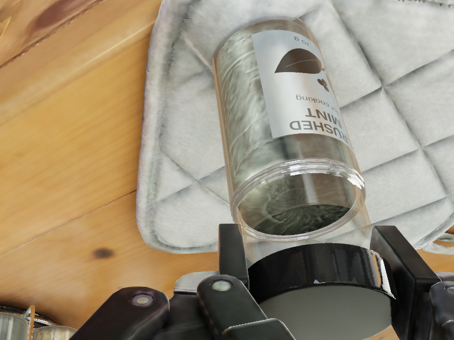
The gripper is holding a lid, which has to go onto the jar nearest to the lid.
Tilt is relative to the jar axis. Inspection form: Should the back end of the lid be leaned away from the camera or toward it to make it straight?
The back end should be leaned 3° away from the camera.
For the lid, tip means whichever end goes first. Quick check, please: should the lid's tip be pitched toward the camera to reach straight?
Yes
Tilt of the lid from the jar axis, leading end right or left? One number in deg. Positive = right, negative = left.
4
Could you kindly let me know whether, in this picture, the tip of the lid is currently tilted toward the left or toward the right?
The tip is tilted toward the right.
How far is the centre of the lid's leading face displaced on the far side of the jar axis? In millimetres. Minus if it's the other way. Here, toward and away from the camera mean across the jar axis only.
5
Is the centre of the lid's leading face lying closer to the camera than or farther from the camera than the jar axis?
farther
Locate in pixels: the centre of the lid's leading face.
(314, 281)
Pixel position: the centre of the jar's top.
(305, 239)
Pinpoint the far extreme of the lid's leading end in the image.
(321, 312)
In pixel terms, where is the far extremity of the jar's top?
(312, 267)
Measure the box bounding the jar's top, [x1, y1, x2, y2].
[240, 202, 371, 270]
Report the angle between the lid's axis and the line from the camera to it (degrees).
63°
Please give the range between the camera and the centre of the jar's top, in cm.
16.0 cm
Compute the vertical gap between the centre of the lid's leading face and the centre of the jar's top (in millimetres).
12 mm
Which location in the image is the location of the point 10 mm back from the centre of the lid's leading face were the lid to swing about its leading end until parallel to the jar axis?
(322, 313)
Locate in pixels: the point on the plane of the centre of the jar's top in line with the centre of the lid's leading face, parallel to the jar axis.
(307, 247)
